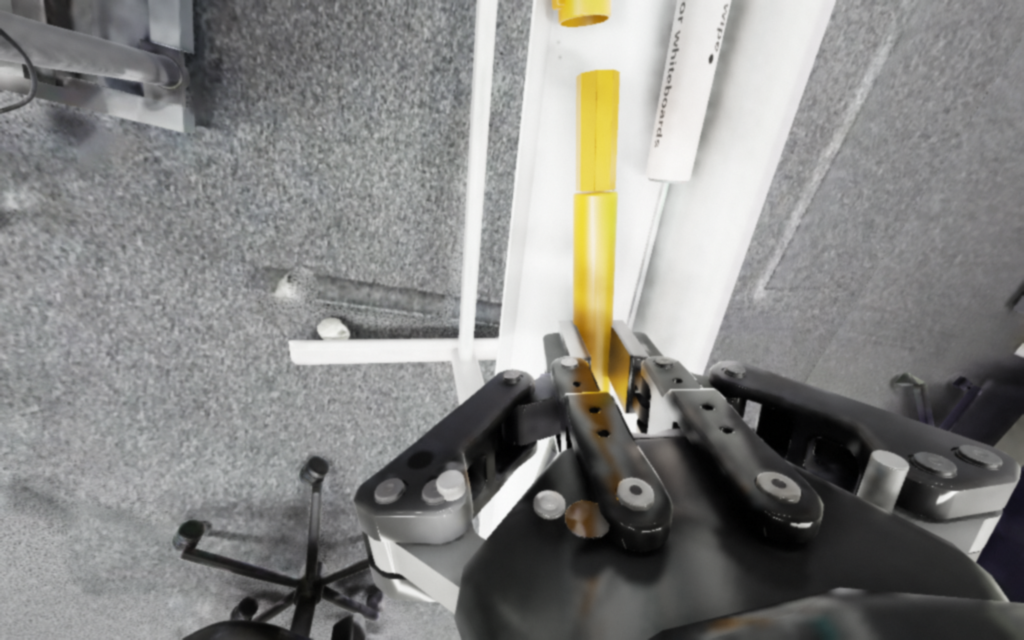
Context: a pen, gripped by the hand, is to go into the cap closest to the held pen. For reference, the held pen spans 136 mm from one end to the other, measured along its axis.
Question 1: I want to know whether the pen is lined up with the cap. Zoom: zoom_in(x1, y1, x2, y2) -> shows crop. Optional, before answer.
zoom_in(490, 0, 740, 250)
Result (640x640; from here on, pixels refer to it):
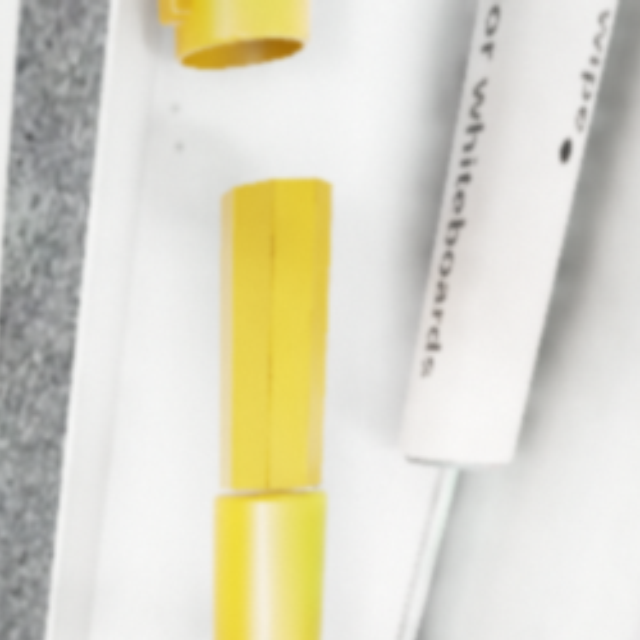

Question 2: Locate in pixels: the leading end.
(276, 190)

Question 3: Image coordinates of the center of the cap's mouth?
(242, 54)

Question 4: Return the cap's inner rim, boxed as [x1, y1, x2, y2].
[181, 38, 304, 68]

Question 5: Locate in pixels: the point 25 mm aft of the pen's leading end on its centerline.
(271, 404)

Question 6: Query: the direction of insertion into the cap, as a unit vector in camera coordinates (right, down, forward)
[-0.08, -0.89, -0.45]

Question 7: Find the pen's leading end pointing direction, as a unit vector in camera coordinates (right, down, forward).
[-0.05, -0.93, -0.36]

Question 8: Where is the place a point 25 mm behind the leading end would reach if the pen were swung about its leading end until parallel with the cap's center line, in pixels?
(273, 403)

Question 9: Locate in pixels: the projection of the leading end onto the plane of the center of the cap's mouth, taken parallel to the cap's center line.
(278, 46)

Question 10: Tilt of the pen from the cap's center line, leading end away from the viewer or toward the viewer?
Away

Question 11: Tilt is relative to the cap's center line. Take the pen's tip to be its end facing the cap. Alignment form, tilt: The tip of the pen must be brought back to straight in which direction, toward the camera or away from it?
The tip must be brought back 6.0° toward the camera.

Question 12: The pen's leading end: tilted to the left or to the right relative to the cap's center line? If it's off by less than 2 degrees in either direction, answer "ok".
ok

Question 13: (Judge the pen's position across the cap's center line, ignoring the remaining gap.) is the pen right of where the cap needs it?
yes

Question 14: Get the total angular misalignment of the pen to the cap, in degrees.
6.1
